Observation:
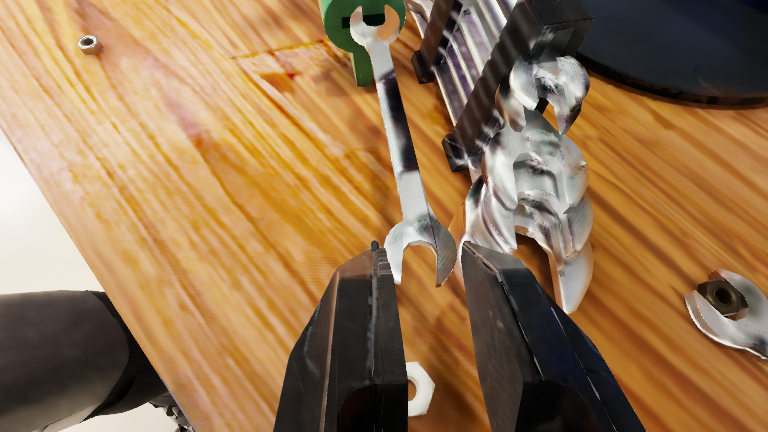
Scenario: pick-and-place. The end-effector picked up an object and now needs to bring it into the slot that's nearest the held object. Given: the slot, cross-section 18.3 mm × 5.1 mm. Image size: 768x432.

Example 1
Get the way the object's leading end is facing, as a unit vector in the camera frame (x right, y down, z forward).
[-0.16, -0.90, 0.40]
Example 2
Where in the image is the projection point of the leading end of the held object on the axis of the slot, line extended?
[369, 35]
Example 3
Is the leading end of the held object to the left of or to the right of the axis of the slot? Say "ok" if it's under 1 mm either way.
right
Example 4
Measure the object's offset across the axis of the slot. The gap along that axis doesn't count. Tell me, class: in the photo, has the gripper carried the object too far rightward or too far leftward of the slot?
It has carried it too far rightward.
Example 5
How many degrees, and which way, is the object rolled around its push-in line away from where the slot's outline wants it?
4° counterclockwise.
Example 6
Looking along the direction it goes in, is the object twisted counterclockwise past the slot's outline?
Yes.
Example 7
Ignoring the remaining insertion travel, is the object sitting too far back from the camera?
No.
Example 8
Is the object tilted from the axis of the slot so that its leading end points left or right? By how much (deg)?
right, 3°
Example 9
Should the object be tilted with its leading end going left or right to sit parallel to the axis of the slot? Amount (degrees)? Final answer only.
left, 3°
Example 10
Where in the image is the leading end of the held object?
[372, 9]
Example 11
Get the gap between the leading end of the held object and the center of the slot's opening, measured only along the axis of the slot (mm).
8 mm
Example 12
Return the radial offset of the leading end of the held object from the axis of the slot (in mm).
11 mm
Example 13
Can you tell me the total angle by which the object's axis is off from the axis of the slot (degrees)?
3°
